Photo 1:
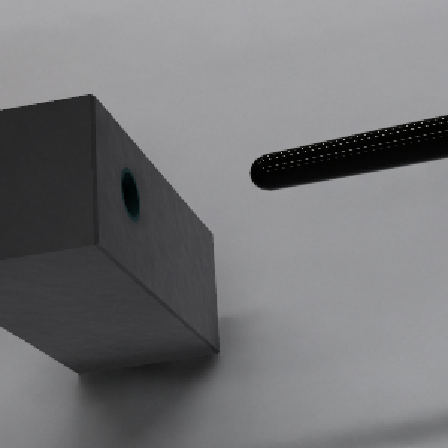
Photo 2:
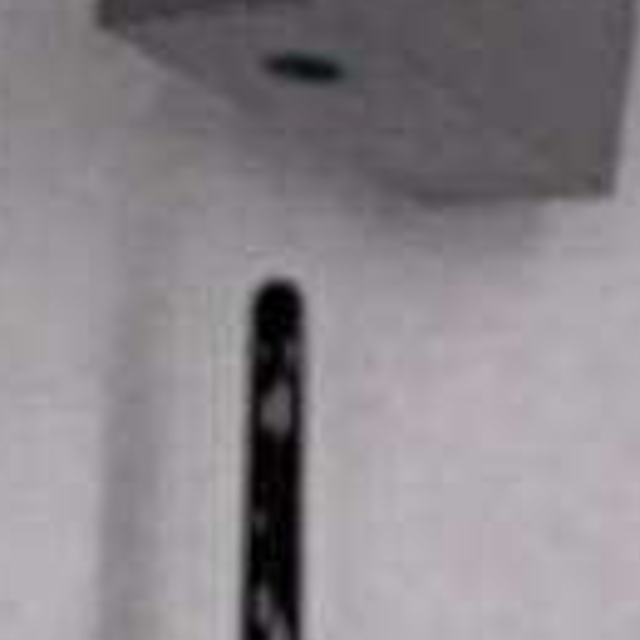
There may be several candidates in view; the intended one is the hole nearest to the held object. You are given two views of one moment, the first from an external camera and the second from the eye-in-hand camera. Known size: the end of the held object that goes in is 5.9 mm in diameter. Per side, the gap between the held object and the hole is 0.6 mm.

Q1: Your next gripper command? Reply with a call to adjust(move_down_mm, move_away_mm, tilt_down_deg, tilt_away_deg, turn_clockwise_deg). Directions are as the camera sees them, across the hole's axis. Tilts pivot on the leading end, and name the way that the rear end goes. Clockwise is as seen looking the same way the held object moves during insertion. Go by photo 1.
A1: adjust(-0.2, -0.4, 2, -7, 0)
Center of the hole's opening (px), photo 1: [130, 194]
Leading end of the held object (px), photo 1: [250, 176]
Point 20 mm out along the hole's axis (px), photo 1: [257, 173]
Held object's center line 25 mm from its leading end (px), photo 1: [413, 143]
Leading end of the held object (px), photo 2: [278, 277]
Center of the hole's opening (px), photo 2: [303, 69]
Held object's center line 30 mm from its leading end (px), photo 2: [272, 603]
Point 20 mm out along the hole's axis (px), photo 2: [273, 289]
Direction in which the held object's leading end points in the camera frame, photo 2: [0.01, -1.00, -0.09]
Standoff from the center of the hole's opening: 19 mm
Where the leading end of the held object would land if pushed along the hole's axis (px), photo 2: [306, 70]
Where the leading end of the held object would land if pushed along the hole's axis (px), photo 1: [131, 195]
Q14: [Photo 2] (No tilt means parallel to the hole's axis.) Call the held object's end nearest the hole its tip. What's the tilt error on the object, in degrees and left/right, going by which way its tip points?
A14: 7° left
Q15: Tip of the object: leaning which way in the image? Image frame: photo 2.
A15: Left
